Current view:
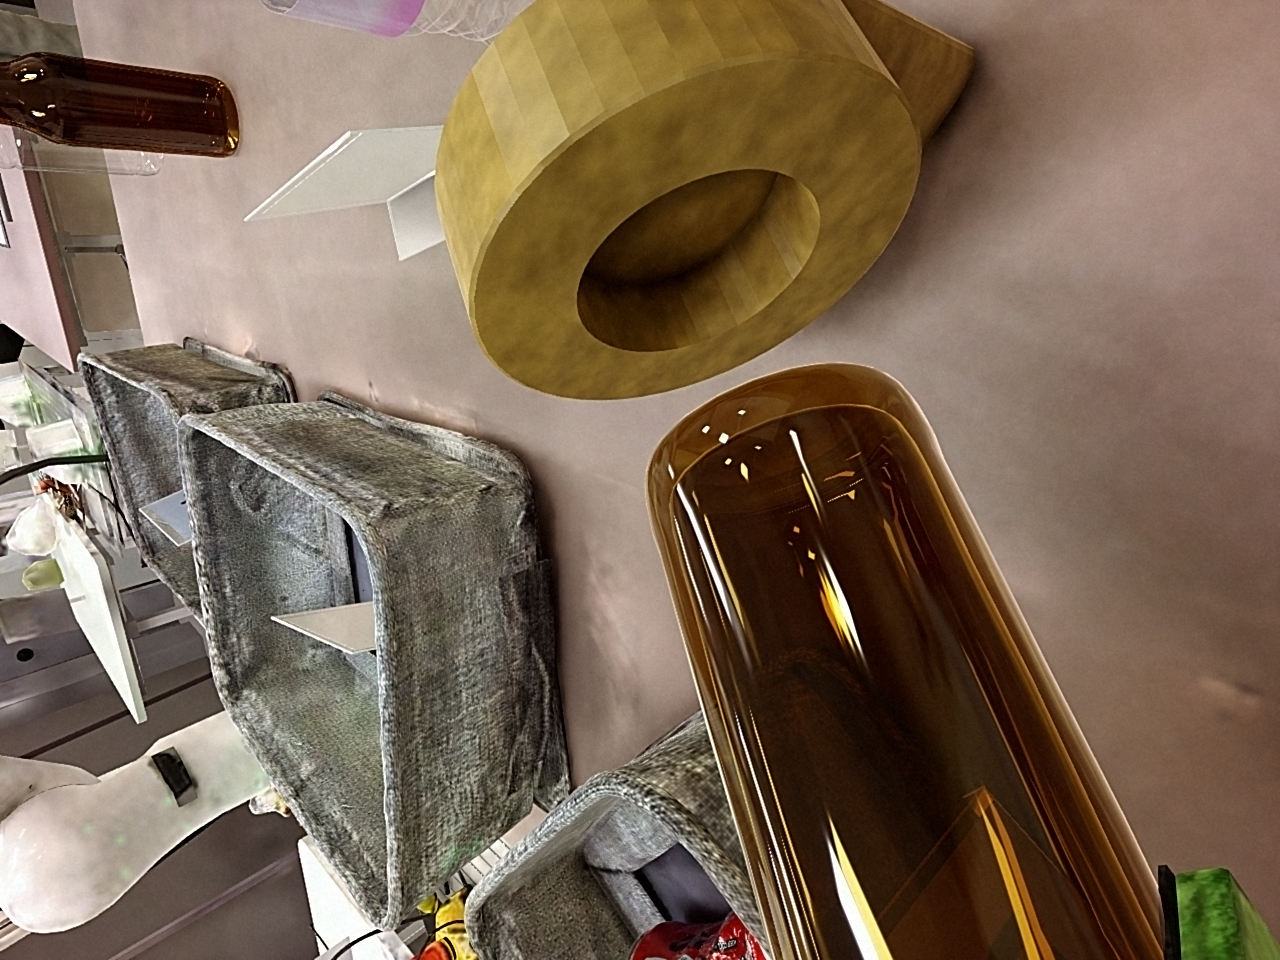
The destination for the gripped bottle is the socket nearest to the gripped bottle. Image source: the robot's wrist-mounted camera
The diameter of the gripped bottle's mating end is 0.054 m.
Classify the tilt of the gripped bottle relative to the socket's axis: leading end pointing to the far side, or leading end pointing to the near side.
far side
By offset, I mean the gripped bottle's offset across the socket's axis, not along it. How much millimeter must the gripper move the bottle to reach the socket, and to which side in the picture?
1 mm to the right
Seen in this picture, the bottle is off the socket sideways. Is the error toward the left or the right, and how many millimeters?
Toward the left, 1 mm
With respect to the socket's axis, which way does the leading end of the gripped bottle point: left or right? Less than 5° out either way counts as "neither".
neither
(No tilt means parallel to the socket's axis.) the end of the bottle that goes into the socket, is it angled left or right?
right
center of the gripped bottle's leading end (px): [768, 435]
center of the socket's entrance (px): [699, 274]
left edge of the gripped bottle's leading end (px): [653, 480]
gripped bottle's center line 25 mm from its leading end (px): [813, 553]
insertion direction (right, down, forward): [-0.32, -0.88, 0.35]
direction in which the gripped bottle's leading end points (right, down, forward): [-0.24, -0.87, 0.43]
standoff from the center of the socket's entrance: 40 mm
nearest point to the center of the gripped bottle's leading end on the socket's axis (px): [772, 433]
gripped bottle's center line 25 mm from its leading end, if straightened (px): [822, 553]
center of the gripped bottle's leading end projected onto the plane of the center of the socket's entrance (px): [696, 276]
